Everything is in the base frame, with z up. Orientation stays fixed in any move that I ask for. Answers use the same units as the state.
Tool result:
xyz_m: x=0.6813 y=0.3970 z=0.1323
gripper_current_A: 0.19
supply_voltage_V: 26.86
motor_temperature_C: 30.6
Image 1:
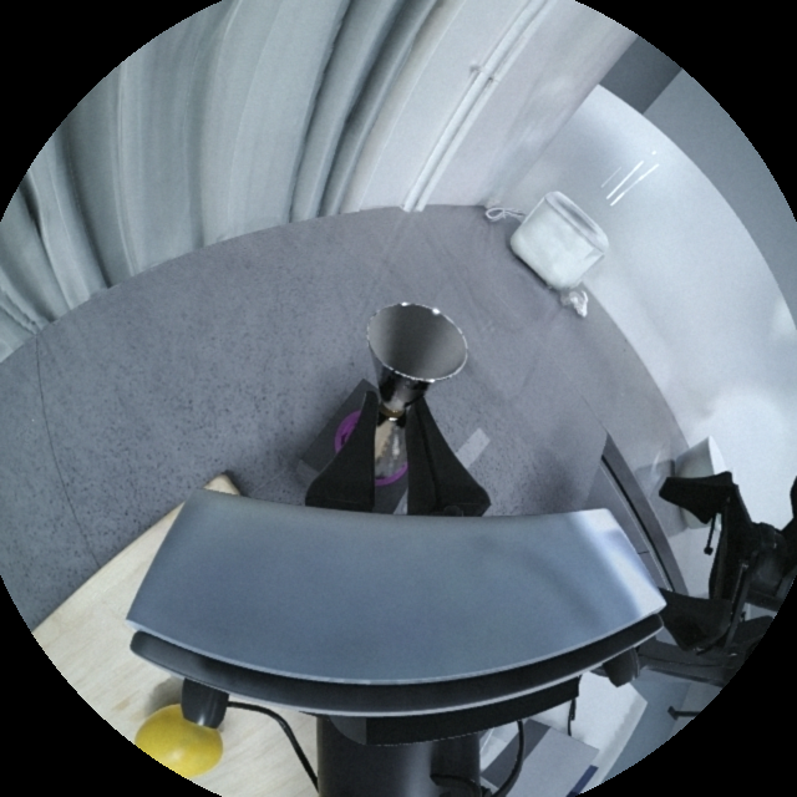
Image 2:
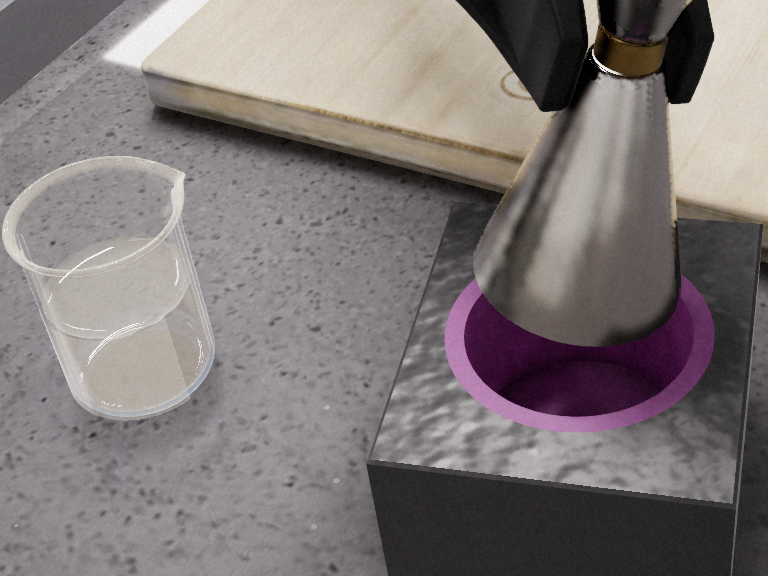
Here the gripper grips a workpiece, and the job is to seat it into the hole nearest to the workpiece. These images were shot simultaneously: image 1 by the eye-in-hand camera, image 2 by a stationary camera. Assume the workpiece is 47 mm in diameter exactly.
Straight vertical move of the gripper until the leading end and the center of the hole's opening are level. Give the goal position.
x=0.6813 y=0.3970 z=0.1193
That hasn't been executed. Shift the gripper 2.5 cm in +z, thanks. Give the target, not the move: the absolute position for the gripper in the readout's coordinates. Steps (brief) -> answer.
Now at x=0.6813 y=0.3970 z=0.1323
Move by x=0.0000 y=0.0000 z=0.0250
x: 0.6813 + 0.0000 = 0.6813
y: 0.3970 + 0.0000 = 0.3970
z: 0.1323 + 0.0250 = 0.1573
Answer: x=0.6813 y=0.3970 z=0.1573
